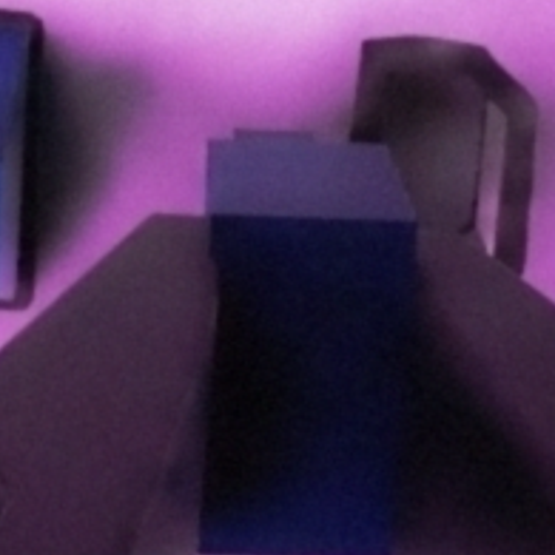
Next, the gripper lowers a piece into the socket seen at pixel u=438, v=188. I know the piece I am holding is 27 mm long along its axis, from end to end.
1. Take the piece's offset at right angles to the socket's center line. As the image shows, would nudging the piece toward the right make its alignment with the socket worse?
No
